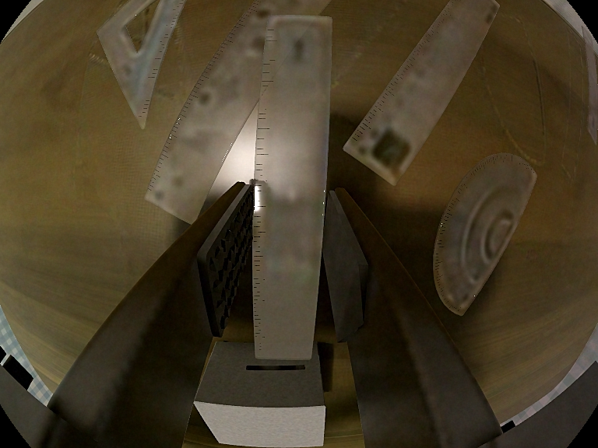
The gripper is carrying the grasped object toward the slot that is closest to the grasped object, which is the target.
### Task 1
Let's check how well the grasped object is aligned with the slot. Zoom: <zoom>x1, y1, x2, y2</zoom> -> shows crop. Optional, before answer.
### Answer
<zoom>110, 140, 360, 390</zoom>
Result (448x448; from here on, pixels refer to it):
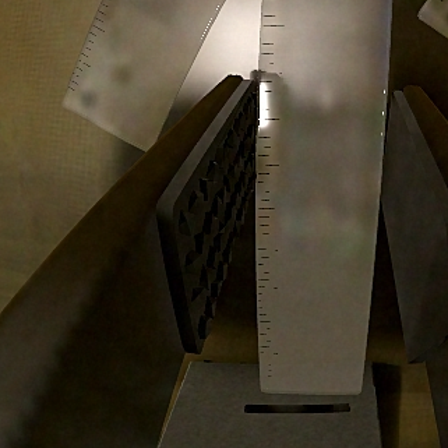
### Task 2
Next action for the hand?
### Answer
Swing the grasped object's rear end 6 deg left and 3 deg closer to the camera, pivoting on its leading end. Move the grasped object 4.3 mm left and 2.6 mm closer to the camera. Then push it straight in.
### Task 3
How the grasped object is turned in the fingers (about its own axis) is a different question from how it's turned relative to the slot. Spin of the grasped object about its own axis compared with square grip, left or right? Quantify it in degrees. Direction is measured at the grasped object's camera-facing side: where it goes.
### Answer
0 deg
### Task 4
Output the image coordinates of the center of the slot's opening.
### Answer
(296, 409)
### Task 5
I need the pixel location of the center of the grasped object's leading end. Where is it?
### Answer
(310, 394)
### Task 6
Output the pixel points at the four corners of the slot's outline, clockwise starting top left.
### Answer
(245, 404), (350, 403), (350, 411), (243, 412)
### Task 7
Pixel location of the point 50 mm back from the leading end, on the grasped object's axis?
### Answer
(316, 230)
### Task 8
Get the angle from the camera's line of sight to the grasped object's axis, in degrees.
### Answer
47 deg
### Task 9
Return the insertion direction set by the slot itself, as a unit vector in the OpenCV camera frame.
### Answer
[0.04, 0.97, 0.25]
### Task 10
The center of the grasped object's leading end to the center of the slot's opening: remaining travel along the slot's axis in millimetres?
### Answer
2.9 mm
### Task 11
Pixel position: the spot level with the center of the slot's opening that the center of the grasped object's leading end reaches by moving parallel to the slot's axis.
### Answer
(311, 400)
